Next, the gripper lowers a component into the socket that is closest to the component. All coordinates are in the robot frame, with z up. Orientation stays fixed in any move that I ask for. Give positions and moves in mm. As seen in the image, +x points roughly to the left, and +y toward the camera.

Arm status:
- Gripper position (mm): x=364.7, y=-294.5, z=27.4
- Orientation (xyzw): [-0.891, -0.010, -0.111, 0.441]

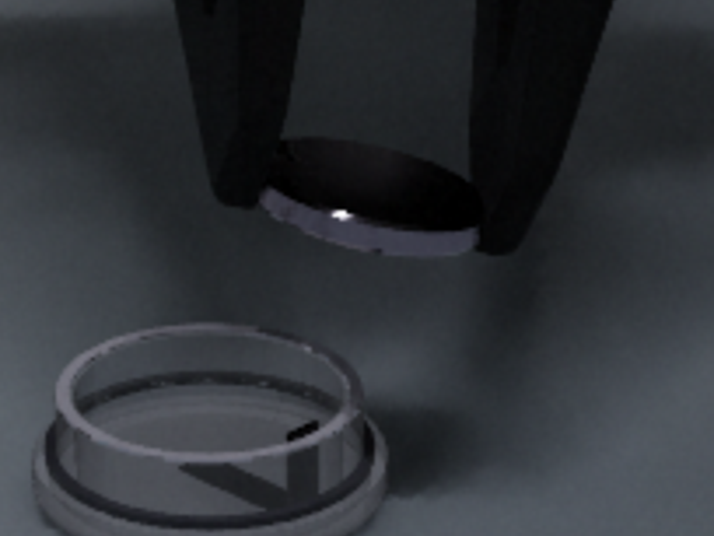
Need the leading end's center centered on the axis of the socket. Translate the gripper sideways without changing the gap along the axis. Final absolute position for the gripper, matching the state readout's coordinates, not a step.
x=377.8, y=-291.3, z=27.4
